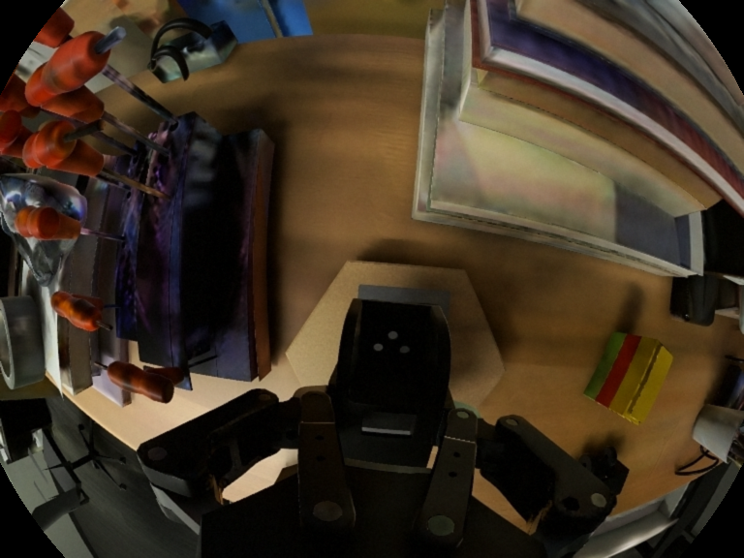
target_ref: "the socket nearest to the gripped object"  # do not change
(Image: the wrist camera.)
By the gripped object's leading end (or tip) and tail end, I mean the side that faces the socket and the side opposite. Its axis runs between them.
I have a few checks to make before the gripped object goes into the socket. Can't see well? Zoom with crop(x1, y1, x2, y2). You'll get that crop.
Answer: crop(260, 220, 560, 520)
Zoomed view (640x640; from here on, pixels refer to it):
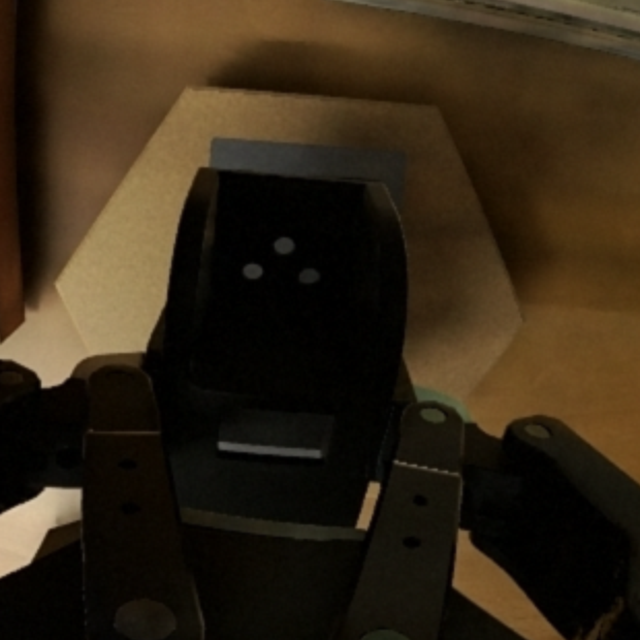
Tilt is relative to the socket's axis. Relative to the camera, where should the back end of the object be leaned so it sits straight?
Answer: Toward the camera
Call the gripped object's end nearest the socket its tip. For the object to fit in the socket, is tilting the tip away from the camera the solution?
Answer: Yes
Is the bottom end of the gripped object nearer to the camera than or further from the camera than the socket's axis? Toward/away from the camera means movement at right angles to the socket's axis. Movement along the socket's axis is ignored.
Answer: Nearer
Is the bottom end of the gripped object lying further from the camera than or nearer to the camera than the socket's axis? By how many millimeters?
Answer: 5.5 mm nearer
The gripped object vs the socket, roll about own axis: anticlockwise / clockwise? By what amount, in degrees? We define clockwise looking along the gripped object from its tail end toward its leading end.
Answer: 1° clockwise
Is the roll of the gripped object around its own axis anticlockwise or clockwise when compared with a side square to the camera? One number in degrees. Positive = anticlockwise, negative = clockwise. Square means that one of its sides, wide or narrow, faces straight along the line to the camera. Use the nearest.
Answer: -4
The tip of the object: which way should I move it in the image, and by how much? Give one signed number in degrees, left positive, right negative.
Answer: 2°
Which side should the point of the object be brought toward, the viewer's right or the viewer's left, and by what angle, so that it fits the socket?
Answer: The viewer's left, 2°
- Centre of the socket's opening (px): [294, 312]
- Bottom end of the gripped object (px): [274, 323]
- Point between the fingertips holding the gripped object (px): [275, 350]
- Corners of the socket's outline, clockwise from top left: [226, 167], [387, 180], [355, 438], [205, 427]
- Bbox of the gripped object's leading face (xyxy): [182, 164, 385, 445]
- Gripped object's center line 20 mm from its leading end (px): [272, 366]
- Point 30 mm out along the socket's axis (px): [297, 343]
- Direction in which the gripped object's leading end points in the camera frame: [0.07, -0.20, 0.98]
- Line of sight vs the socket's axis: 16°
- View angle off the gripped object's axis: 30°
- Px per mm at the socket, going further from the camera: 3.1
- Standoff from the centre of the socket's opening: 29.1 mm
